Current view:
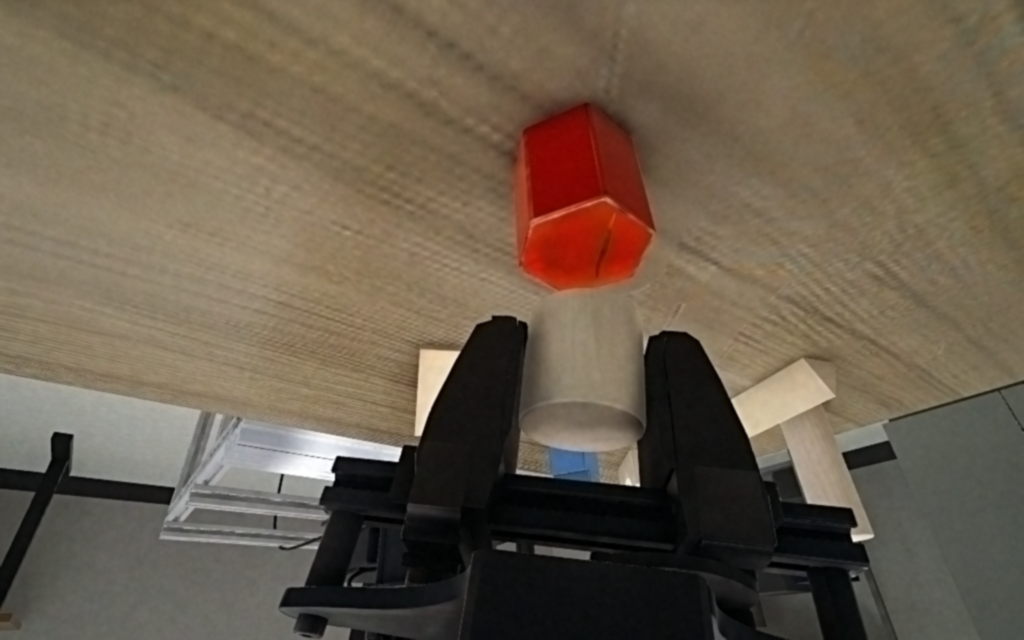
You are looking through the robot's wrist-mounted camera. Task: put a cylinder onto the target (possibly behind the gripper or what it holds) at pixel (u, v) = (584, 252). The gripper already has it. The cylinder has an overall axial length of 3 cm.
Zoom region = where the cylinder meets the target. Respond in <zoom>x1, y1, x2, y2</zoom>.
<zoom>380, 90, 810, 520</zoom>
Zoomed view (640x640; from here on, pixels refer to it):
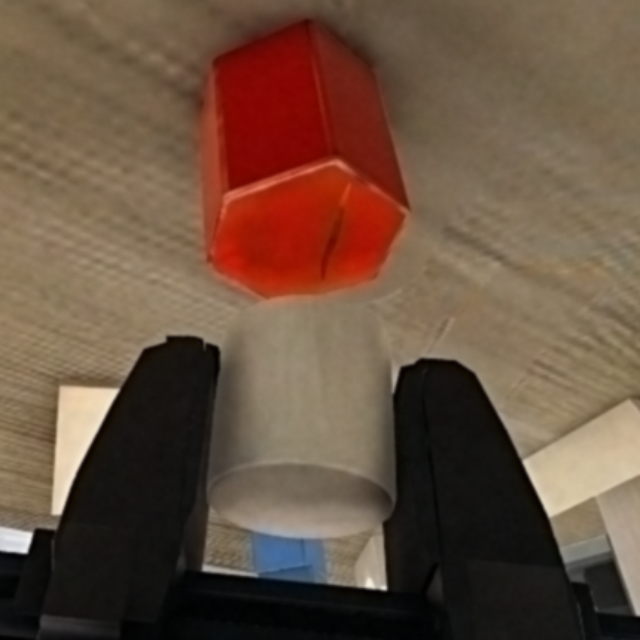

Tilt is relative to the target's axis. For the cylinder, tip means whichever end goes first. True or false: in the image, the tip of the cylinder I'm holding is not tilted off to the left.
True

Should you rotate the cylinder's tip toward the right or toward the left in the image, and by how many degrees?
Toward the left, 8°

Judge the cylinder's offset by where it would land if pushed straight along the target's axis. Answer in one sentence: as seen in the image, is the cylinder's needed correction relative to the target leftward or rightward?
Its needed correction is rightward.

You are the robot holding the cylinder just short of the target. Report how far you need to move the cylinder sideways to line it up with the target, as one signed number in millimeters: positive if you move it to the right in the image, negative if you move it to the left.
+2 mm

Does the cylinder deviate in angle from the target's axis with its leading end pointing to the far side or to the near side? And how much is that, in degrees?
3° to the far side

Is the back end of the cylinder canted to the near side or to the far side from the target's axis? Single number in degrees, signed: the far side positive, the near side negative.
-3

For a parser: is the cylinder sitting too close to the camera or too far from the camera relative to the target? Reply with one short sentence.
It is too close to the camera.

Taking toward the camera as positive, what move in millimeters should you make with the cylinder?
-2 mm

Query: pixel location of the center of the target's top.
(304, 242)

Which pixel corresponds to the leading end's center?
(304, 345)

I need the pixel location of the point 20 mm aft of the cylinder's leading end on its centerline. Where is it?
(300, 446)

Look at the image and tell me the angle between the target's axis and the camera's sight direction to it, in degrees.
50

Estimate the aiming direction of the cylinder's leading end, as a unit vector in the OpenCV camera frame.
[0.12, -0.82, 0.56]

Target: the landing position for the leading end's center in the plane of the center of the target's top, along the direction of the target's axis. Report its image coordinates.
(290, 237)

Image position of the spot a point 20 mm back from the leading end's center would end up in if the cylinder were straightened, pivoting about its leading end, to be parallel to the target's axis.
(318, 448)
